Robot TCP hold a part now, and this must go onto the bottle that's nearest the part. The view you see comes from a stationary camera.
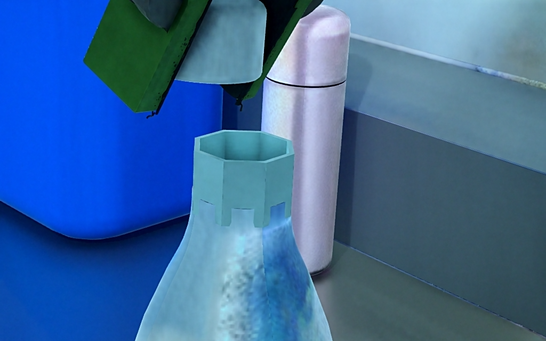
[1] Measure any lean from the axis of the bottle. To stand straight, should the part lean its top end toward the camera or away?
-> toward

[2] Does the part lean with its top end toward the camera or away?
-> away

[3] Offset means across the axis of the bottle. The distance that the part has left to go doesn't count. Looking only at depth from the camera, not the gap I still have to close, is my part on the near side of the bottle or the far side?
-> It's on the far side.

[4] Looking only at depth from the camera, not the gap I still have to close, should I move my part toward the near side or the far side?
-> Toward the near side.

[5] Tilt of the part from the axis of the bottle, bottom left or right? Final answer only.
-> Left

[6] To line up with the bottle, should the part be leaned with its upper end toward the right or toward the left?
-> Its upper end should be leaned toward the left.
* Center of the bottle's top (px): (244, 145)
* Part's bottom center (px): (198, 72)
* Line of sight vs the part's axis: 80°
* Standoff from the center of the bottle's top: 19 mm
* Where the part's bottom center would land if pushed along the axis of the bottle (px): (196, 137)
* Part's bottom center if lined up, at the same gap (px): (247, 79)
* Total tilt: 6°
